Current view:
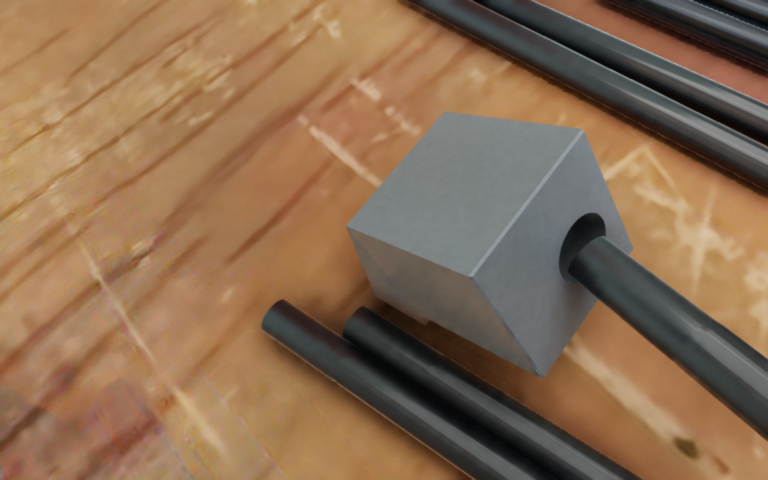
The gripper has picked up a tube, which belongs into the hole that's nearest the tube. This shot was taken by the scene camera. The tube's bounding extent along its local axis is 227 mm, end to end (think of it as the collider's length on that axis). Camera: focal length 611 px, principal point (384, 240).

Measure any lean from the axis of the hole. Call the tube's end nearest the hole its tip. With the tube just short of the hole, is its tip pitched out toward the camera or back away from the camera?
Out toward the camera

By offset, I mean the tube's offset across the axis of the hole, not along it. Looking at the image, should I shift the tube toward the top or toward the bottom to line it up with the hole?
Shift it toward the top of the image.

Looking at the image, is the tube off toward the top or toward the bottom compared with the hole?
It's off toward the bottom of the image.

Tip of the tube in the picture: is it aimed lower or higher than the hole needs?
higher

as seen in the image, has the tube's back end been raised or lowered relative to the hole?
it's been lowered.

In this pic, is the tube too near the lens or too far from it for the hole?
Too near

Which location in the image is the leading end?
(586, 256)

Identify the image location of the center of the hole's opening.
(583, 248)

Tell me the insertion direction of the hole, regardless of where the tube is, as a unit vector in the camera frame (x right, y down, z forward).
[-0.60, -0.25, 0.76]

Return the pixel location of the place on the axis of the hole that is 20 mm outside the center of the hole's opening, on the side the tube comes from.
(667, 273)

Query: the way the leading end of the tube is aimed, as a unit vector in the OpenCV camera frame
[-0.57, -0.59, 0.57]

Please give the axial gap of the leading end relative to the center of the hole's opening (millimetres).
2

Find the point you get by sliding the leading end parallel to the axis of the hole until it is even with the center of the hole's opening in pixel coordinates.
(578, 253)

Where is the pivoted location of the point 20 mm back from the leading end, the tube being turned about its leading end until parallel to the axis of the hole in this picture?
(672, 283)

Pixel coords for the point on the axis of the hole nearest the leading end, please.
(591, 250)
